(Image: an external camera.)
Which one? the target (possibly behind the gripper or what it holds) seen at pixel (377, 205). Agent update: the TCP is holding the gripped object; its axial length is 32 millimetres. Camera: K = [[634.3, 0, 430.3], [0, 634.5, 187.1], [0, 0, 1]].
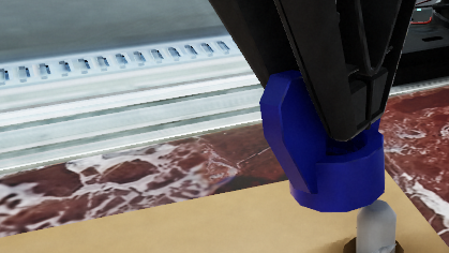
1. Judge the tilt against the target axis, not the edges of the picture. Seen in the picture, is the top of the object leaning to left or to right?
left
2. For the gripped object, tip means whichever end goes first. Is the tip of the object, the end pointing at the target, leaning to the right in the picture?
Yes
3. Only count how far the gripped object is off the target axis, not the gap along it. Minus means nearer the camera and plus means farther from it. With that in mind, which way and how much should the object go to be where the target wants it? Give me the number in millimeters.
-3.5 mm
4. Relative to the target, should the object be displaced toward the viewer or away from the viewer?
Toward the viewer
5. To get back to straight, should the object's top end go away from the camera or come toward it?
Toward
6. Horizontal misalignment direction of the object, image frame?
left
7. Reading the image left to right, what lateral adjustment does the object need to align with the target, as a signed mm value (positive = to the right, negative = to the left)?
+8.7 mm
